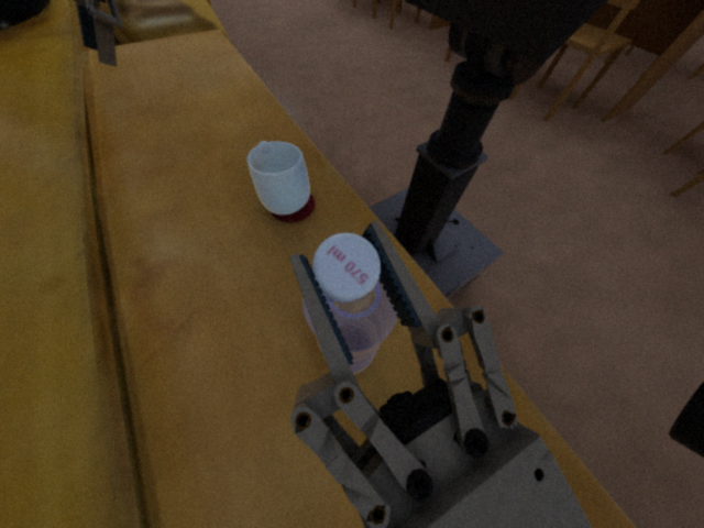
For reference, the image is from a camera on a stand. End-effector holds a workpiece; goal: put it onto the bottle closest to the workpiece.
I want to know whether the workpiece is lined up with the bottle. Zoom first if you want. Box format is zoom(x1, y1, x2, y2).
zoom(250, 220, 390, 360)
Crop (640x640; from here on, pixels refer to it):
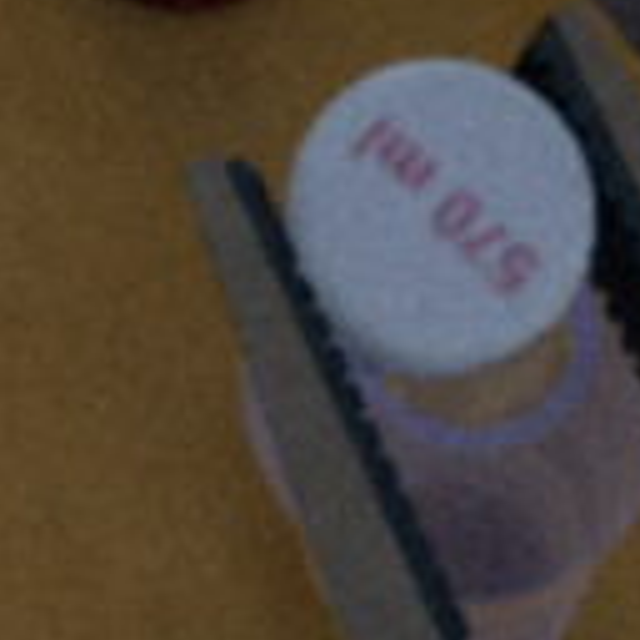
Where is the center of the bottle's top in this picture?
x=466, y=281
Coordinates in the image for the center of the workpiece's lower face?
x=422, y=238
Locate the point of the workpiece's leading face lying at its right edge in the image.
x=556, y=242
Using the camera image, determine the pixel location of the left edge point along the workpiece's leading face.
x=283, y=233
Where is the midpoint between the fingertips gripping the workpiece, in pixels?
x=388, y=122
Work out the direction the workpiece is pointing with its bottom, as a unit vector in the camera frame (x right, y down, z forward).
[-0.16, 0.20, 0.97]
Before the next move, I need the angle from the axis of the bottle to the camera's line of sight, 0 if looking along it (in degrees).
25°
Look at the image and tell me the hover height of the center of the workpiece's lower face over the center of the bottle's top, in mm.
6.9 mm
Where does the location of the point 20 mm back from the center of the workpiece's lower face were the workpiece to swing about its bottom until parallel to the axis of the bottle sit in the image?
x=420, y=151
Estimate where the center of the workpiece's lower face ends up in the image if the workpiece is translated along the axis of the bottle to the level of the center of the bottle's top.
x=423, y=262
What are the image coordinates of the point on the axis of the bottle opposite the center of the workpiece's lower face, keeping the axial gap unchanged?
x=467, y=257
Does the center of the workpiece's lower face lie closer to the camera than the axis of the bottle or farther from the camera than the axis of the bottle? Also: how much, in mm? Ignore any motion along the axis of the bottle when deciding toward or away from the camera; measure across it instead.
farther, 2.5 mm
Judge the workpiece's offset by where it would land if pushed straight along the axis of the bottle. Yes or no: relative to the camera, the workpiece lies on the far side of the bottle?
Yes
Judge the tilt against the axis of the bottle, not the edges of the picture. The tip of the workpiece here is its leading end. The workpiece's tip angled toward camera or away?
away
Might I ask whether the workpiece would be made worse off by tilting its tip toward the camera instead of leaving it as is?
No
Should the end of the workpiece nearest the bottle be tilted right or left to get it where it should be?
right
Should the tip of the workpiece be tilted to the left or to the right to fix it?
The tip should be tilted to the right.
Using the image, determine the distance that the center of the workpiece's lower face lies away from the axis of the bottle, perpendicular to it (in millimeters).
6.0 mm
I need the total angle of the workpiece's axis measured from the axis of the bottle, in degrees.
19°
